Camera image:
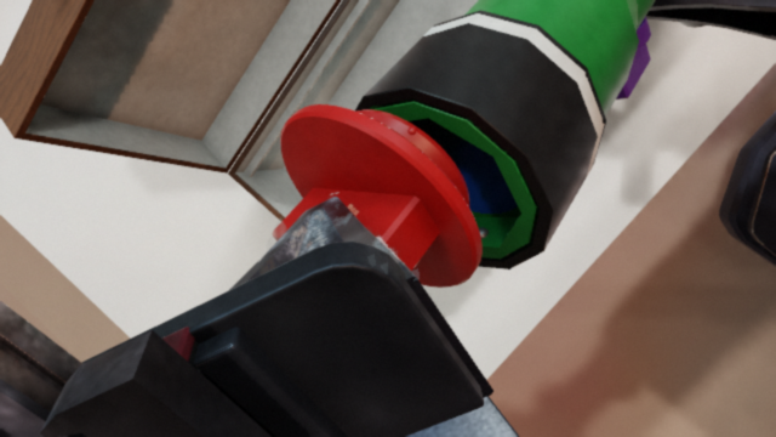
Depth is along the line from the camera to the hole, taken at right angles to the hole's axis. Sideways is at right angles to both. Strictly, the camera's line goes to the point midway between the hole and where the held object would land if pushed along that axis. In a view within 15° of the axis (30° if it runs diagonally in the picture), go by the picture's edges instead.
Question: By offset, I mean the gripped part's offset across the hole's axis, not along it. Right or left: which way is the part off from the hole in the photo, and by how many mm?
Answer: Left, 10.0 mm
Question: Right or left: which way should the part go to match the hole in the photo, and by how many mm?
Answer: Right, 10.0 mm
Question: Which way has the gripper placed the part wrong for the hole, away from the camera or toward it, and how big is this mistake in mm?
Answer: Toward the camera, 2.5 mm.
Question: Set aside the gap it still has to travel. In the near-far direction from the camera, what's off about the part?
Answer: It's too near the camera.
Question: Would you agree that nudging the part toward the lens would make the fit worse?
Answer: Yes
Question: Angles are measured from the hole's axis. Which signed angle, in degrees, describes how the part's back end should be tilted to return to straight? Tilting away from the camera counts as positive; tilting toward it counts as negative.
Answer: -4°
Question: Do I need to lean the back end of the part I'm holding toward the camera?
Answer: Yes.
